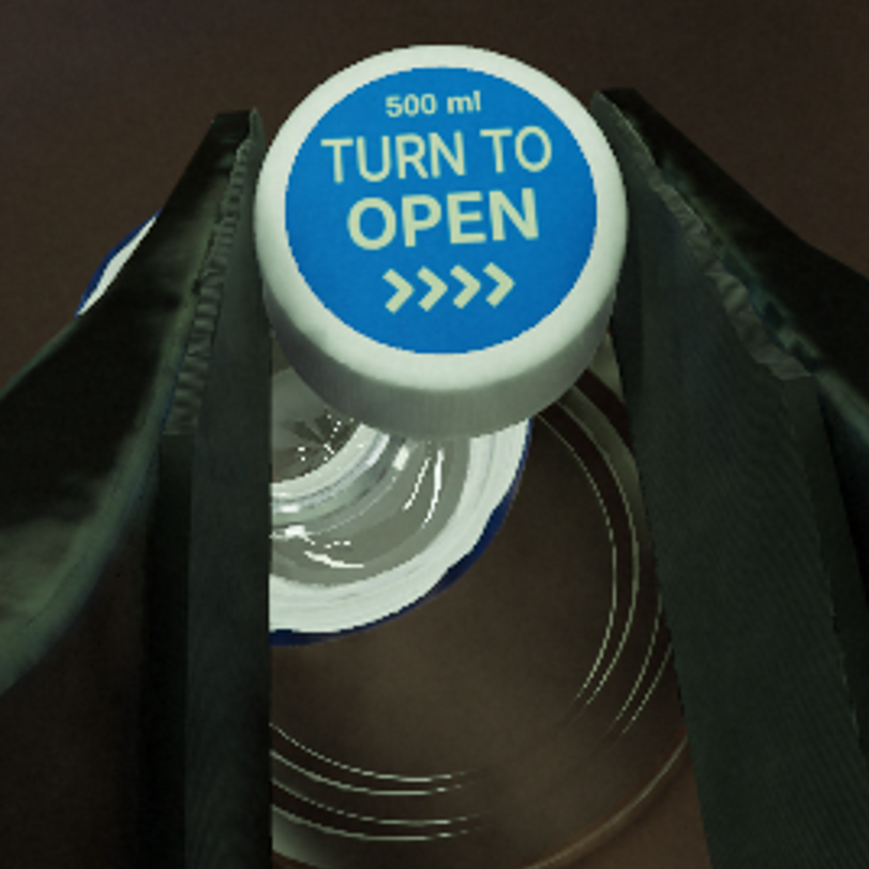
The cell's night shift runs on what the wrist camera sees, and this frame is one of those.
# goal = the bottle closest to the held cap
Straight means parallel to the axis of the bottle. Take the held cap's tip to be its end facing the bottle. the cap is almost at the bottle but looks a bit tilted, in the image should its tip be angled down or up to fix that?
its tip should be angled up.

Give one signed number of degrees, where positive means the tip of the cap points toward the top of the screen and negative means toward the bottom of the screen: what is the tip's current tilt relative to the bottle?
-11

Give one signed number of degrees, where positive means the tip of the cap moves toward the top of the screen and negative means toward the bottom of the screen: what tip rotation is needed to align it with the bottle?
11

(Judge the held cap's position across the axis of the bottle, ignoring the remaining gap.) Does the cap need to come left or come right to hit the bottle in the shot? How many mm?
Left, 16.9 mm

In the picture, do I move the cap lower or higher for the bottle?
Move it lower in the picture.
